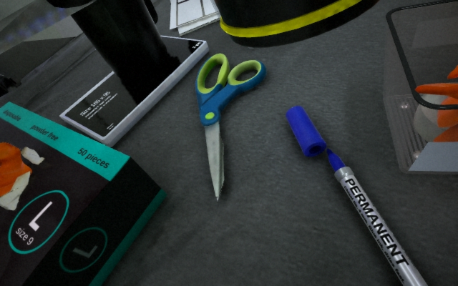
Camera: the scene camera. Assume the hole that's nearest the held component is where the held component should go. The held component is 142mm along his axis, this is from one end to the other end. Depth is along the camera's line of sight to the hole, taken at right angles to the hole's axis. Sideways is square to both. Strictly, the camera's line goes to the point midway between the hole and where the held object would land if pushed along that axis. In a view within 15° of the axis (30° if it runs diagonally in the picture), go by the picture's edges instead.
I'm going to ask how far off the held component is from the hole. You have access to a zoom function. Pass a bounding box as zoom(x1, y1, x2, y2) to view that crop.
zoom(270, 100, 370, 200)
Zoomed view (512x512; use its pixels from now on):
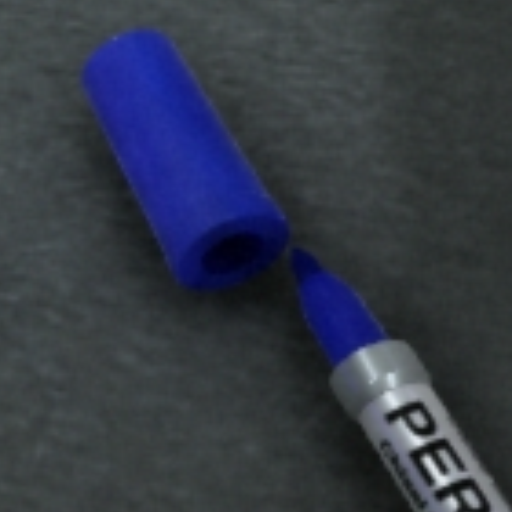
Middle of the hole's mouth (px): (232, 253)
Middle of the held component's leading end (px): (294, 250)
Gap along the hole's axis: 2.5 mm
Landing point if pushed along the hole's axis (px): (287, 237)
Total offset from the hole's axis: 8.8 mm
